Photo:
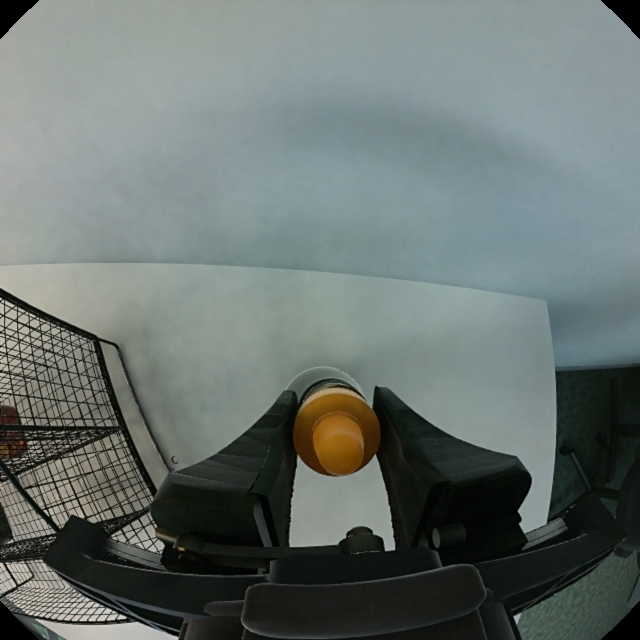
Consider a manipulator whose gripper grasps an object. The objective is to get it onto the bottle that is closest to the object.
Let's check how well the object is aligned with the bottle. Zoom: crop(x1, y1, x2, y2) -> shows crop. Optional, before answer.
crop(270, 370, 410, 510)
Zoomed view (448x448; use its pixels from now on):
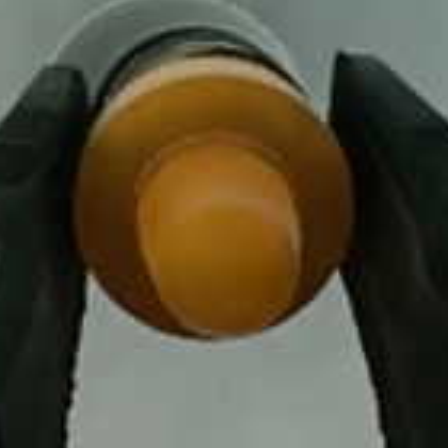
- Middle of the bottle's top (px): (223, 142)
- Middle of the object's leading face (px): (208, 181)
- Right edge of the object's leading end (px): (334, 178)
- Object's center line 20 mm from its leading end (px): (217, 216)
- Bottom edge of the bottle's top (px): (223, 237)
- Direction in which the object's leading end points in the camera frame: [0.01, 0.17, 0.98]
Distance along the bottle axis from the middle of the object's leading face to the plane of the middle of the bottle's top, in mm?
Hard to tell when looking along the axis: probably 0 to 8 mm. A look from the side would settle it.
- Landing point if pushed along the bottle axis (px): (202, 176)
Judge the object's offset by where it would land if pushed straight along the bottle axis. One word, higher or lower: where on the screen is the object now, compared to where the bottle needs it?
lower
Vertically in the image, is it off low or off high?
Low
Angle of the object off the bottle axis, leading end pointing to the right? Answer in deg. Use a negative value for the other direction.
5
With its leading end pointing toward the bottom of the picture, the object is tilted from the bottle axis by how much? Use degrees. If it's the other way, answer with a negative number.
-5
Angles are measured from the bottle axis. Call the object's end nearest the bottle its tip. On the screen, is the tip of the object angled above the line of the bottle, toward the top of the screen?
Yes
